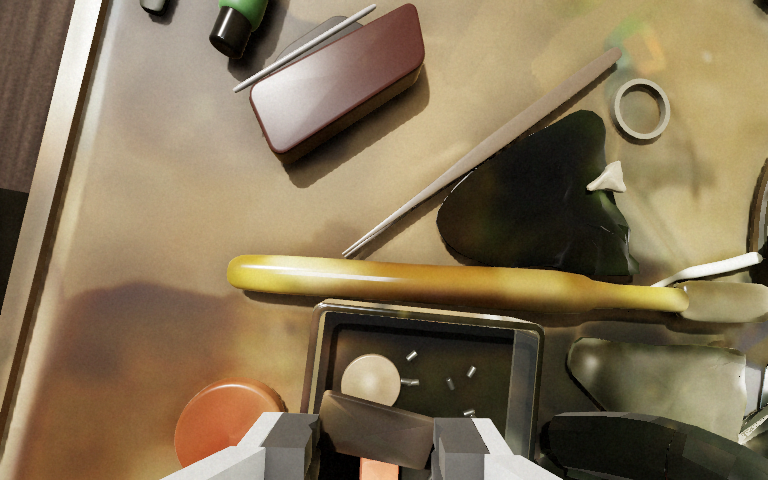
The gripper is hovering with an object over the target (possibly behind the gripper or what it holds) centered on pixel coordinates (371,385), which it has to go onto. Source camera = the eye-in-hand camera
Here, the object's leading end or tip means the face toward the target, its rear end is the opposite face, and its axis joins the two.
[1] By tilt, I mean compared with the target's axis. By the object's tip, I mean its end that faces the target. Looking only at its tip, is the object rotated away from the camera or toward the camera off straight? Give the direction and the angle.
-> Toward the camera, 11°

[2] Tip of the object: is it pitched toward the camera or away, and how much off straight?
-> Toward, 11°

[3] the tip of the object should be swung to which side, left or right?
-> left

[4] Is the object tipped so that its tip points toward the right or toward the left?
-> Its tip points toward the right.

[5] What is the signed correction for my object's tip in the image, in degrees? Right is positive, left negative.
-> -8°

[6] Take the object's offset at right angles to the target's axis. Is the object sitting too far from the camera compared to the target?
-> Yes

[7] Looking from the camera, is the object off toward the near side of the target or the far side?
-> Far side

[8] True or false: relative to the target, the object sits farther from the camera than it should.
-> True
